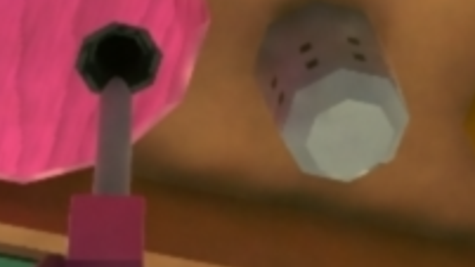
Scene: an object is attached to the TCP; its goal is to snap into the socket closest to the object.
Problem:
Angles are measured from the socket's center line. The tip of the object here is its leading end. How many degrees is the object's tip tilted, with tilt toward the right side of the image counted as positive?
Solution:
6°
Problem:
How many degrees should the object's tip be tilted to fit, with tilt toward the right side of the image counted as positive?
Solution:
-6°
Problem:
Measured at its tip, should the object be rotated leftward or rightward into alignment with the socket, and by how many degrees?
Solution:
Leftward, 6°
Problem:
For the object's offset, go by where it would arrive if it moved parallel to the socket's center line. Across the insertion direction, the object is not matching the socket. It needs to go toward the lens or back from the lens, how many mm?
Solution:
Toward the lens, 2.3 mm.
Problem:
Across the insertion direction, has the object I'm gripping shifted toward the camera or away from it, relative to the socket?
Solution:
It has shifted away from the camera.
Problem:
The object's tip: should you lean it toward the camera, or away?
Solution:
away
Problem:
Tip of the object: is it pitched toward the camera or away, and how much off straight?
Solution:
Toward, 2°
